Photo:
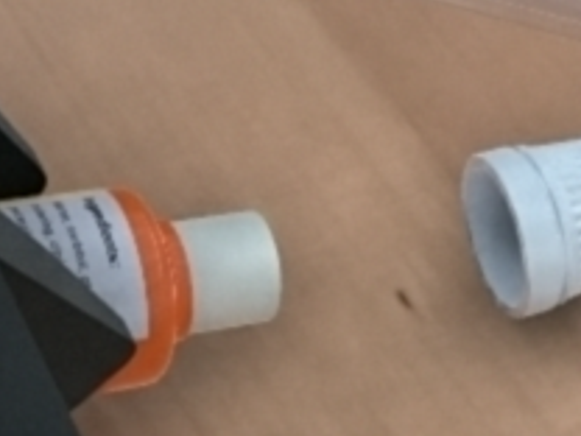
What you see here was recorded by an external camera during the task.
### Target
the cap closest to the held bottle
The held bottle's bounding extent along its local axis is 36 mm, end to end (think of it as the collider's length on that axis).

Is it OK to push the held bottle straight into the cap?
Not yet. Swing the held bottle's rear end 6° toward the bottom of the picture and 9° away from the viewer, pivoting on its leading end. Move the held bottle 3.4 mm toward the bottom of the picture. Then slide it straight in.
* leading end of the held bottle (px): (258, 265)
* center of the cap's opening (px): (494, 237)
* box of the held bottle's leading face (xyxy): [237, 210, 280, 320]
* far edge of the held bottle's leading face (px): (239, 270)
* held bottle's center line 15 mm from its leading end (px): (107, 289)
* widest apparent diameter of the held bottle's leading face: 111 px
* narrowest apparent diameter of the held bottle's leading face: 40 px
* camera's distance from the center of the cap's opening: 22.5 cm
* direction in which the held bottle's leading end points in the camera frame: [0.85, -0.15, 0.51]
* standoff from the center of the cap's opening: 24.2 mm
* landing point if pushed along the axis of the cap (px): (488, 203)
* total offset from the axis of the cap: 3.6 mm
